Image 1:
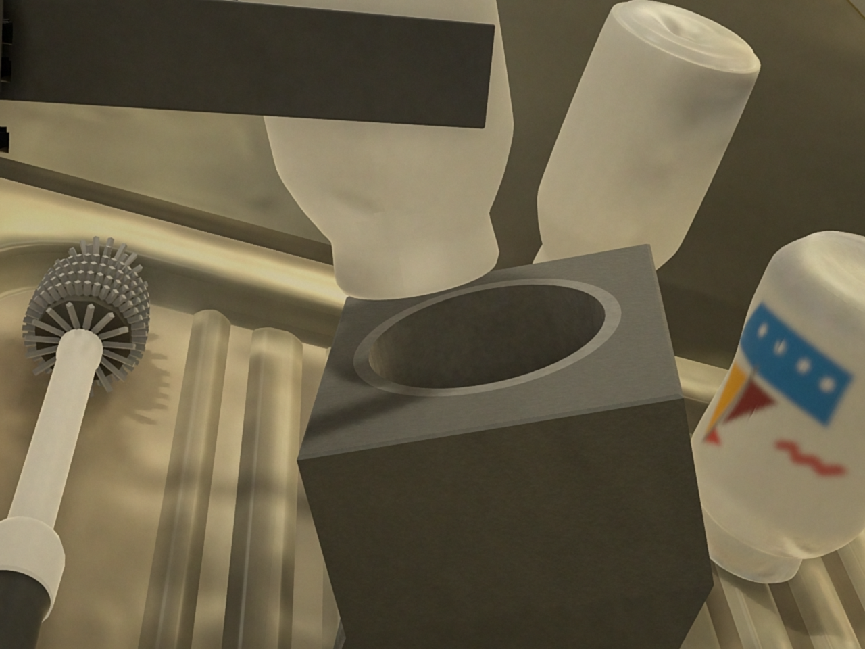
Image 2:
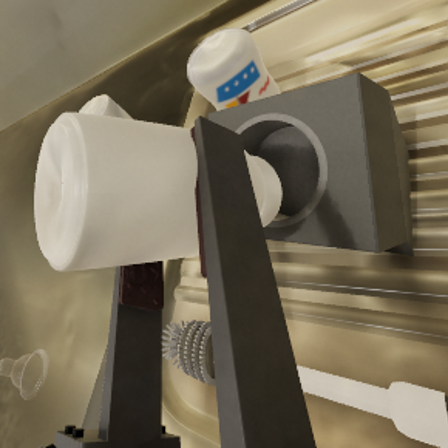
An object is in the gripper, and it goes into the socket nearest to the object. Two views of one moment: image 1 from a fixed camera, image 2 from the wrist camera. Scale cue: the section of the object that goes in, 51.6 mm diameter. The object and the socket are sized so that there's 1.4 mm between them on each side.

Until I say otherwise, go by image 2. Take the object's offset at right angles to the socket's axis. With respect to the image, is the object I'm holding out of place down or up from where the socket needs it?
down
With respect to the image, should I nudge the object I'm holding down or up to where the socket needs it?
up
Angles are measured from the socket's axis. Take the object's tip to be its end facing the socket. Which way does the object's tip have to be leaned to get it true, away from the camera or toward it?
Away
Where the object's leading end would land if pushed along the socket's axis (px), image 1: (434, 342)
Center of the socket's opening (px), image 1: (485, 333)
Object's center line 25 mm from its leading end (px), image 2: (214, 191)
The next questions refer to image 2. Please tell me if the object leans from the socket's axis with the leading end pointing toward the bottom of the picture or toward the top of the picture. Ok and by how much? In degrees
1° down
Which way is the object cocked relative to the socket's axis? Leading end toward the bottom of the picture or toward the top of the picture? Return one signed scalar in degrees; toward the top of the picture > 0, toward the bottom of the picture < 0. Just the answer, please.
-1
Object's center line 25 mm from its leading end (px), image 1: (398, 165)
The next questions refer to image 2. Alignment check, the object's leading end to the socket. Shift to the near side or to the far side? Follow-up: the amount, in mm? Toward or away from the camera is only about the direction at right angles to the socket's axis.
0.8 mm to the far side
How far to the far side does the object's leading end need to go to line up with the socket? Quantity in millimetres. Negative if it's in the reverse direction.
+0.8
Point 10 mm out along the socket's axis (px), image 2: (256, 169)
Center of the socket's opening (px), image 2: (266, 169)
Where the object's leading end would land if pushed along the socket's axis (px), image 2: (268, 191)
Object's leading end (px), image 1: (418, 274)
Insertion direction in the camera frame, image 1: [0.21, 0.90, 0.37]
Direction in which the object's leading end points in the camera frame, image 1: [0.18, 0.94, 0.29]
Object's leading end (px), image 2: (250, 192)
